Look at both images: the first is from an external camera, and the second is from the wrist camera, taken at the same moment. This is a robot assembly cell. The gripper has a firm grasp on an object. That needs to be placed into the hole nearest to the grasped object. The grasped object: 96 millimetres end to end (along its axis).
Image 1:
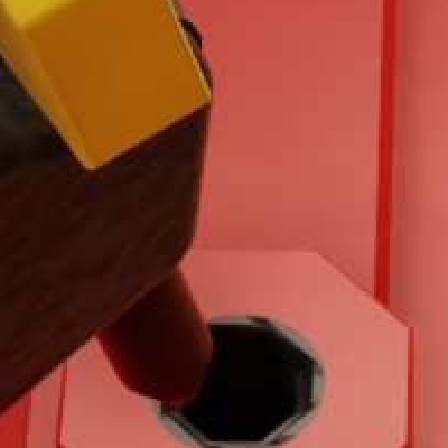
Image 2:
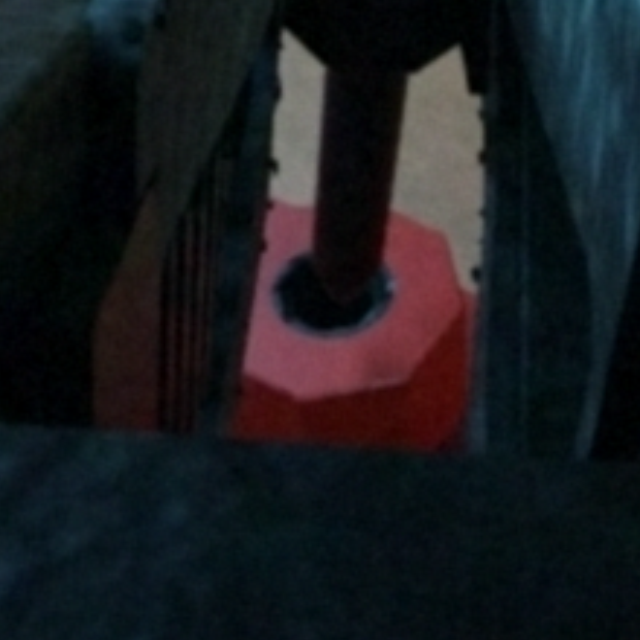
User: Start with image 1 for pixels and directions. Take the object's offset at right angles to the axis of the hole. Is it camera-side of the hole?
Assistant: Yes.

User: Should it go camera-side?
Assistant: No.

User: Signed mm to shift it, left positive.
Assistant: -4 mm

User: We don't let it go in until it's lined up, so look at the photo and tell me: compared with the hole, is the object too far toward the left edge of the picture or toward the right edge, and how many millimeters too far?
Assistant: Toward the left edge, 4 mm

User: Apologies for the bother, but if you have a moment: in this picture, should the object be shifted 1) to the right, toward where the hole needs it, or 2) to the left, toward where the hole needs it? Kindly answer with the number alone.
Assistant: 1

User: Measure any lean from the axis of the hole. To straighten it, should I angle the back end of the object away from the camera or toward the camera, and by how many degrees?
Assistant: Away from the camera, 11 degrees

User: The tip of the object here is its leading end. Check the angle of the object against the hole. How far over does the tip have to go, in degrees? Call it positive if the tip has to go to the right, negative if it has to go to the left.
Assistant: -8°

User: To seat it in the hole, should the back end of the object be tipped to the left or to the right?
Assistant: right

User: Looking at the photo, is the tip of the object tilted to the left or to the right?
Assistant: To the right.
